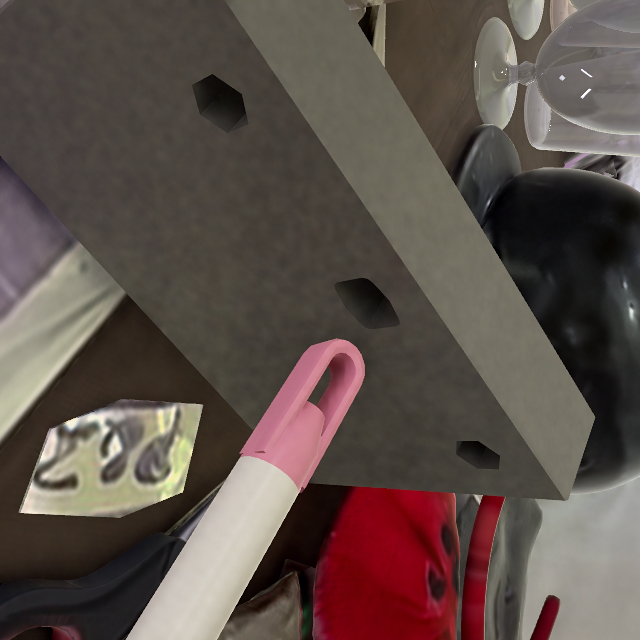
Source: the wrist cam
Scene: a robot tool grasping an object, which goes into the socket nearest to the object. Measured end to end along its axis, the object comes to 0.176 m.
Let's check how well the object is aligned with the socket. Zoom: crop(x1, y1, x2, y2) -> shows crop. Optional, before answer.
crop(140, 260, 450, 570)
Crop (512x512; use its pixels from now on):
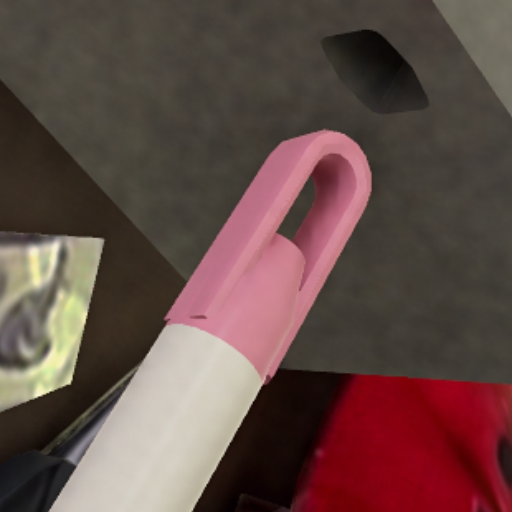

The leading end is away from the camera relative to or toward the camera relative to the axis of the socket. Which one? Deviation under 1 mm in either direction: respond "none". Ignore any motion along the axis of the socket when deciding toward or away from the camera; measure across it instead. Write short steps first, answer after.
Leading end at (337, 146), socket at (374, 73)
Gap along the axis ≈ 14.3 mm
Pushed straight in, it lands at (384, 68)
Its miss has a component of 9.1 px toward the camera
Scale that way ≈ 4.44 px/mm
Offset = 9.1 / 4.44 = 2.0 mm
Answer: toward

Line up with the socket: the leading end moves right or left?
left
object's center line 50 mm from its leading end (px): (133, 491)
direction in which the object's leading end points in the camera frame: [0.45, -0.71, 0.54]
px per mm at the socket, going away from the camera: 4.4
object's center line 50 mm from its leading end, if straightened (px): (132, 489)
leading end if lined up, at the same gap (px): (328, 150)
